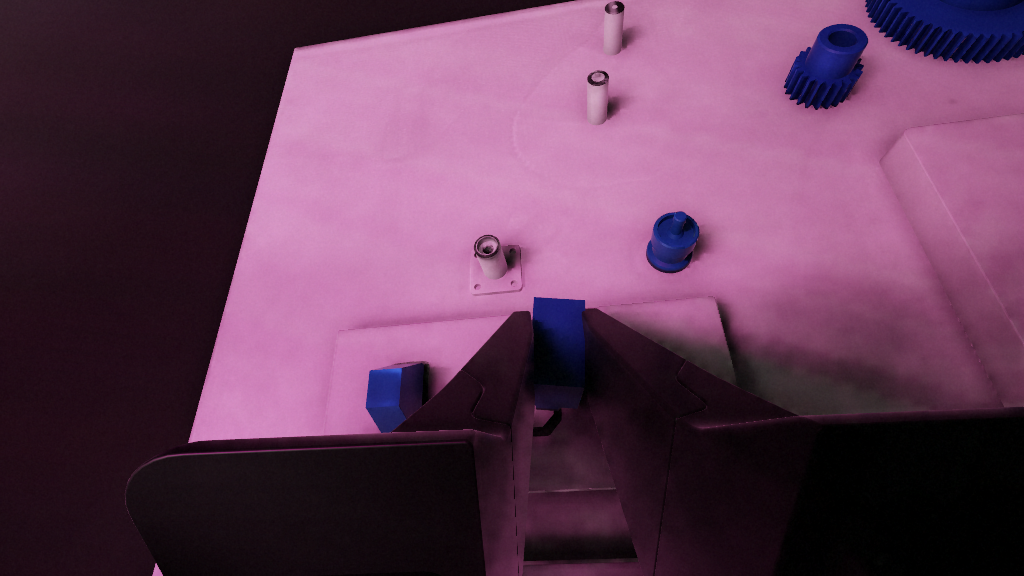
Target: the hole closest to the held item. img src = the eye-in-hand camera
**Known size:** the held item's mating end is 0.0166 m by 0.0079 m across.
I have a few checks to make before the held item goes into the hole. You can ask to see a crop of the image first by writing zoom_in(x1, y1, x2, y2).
zoom_in(470, 320, 630, 480)
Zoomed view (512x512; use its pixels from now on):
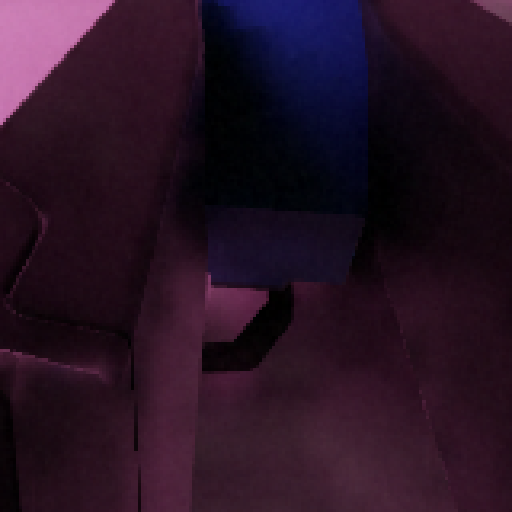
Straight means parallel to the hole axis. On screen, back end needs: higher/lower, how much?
Lower, 5°
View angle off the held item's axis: 20 deg
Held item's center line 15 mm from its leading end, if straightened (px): (248, 142)
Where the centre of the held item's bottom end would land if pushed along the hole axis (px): (264, 203)
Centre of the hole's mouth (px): (207, 235)
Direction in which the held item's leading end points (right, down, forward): [0.02, 0.51, 0.86]
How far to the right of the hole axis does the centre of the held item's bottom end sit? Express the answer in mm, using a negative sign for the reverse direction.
5
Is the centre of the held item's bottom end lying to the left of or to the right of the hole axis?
Right
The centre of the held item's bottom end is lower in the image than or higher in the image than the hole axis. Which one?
Higher
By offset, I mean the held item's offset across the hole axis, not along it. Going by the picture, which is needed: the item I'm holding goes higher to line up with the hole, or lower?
lower
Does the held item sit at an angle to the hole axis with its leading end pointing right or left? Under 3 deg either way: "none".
Left
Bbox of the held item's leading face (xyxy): [210, 99, 310, 290]
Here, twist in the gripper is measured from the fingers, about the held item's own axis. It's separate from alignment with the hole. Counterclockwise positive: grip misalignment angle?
-7°
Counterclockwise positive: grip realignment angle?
+7°
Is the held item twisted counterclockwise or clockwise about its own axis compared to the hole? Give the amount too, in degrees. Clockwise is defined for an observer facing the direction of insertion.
6 deg clockwise
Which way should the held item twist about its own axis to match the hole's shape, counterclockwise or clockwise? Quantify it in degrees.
6 deg counterclockwise
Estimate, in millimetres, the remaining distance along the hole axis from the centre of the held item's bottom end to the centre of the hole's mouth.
Unclear from nearly end-on: roughly 0 to 7 mm. A side view would help.
